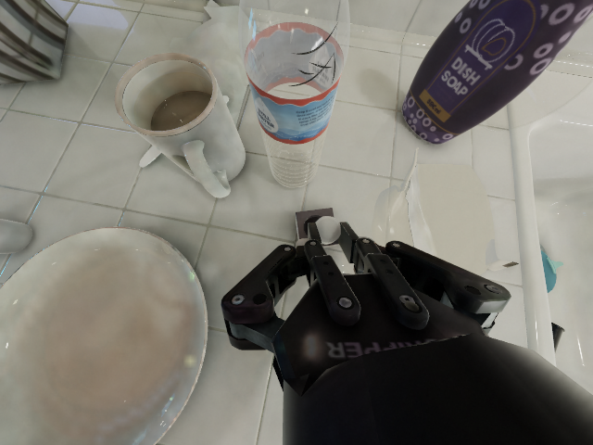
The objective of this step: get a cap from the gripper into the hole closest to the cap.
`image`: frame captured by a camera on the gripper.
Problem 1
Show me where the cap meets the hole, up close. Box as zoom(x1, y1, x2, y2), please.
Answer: zoom(270, 180, 370, 280)
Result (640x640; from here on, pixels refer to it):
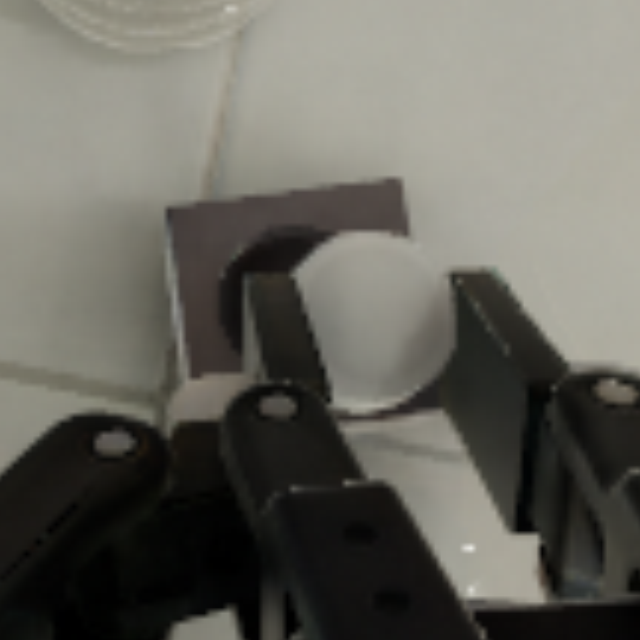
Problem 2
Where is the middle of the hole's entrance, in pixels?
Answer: (295, 301)
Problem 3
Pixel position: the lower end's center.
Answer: (356, 328)
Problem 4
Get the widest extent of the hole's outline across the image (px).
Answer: 158 px
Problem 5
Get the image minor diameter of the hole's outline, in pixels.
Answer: 152 px
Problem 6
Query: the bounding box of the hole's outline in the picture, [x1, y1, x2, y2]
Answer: [218, 225, 373, 379]
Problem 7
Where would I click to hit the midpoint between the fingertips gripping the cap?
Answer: (362, 334)
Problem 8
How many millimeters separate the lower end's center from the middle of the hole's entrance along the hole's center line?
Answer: Can't tell exactly from nearly end-on: probably 9 to 30 mm. A look from the side would help.
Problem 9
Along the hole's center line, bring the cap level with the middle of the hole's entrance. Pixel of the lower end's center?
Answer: (336, 347)
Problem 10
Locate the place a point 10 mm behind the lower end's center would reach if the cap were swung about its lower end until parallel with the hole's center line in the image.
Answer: (368, 316)
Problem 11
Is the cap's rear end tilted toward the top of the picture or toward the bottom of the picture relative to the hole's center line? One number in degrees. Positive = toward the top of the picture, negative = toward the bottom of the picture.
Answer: -0.8
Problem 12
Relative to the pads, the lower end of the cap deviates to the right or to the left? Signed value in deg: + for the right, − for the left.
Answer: -0.6
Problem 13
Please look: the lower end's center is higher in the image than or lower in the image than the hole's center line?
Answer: lower
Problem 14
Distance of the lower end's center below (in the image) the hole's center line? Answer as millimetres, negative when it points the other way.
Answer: +8.1
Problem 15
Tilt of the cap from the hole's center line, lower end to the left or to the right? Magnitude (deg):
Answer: left, 1.2°
